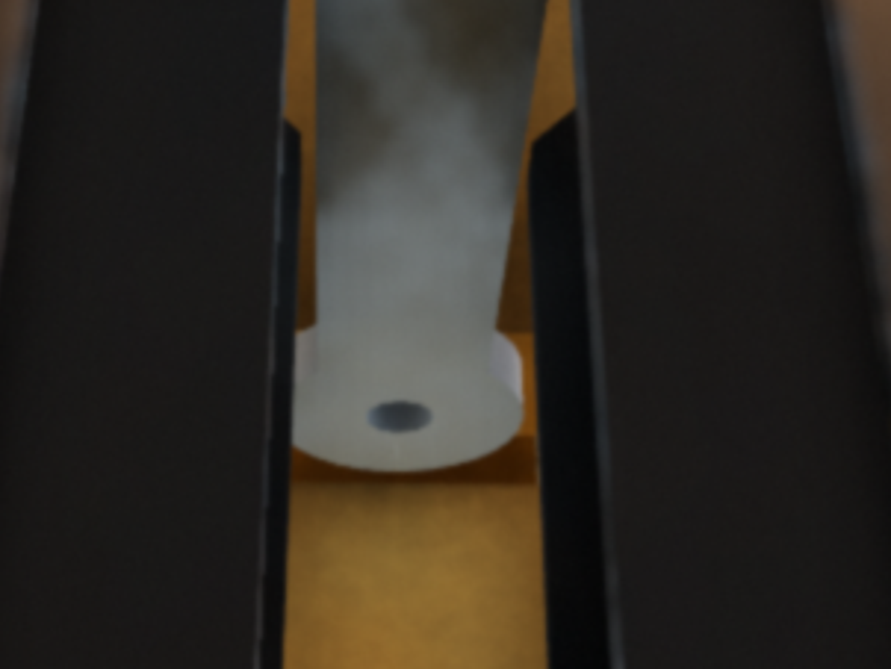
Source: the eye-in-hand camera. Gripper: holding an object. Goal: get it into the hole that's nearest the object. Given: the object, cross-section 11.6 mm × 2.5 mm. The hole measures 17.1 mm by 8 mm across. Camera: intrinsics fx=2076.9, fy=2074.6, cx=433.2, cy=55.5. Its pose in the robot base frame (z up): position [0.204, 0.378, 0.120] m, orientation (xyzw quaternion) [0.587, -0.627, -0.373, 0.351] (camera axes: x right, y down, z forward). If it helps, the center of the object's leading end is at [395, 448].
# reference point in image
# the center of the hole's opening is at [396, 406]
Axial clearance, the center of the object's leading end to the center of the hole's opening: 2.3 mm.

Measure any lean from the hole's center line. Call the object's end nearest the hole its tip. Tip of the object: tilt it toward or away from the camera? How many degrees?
Away, 8.3°
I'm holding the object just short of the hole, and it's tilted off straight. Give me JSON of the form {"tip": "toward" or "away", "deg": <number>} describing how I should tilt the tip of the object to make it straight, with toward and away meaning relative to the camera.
{"tip": "away", "deg": 8.3}
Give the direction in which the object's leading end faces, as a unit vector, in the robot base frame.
[-0.98, 0.11, 0.14]
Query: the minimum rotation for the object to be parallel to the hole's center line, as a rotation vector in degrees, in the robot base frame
[-1, -8, 1]
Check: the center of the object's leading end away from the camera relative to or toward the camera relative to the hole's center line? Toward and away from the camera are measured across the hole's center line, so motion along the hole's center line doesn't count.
toward
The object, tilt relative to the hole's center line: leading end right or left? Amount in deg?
0.2° left
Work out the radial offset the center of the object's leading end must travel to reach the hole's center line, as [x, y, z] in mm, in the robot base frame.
[0.0, -0.1, -2.9]
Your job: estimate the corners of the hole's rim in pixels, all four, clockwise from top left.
[230, 329], [561, 334], [566, 484], [223, 481]
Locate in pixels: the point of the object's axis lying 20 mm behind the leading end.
[411, 233]
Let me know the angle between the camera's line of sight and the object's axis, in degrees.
26.0
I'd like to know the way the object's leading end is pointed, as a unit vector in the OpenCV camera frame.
[-0.05, 0.60, 0.80]
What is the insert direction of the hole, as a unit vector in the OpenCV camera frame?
[-0.04, 0.48, 0.88]
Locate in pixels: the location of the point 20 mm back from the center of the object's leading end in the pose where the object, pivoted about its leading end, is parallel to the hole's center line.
[405, 296]
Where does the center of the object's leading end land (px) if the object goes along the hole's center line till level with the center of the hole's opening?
[394, 462]
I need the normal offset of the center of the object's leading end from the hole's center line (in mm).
3
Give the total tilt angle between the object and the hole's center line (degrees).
8.3
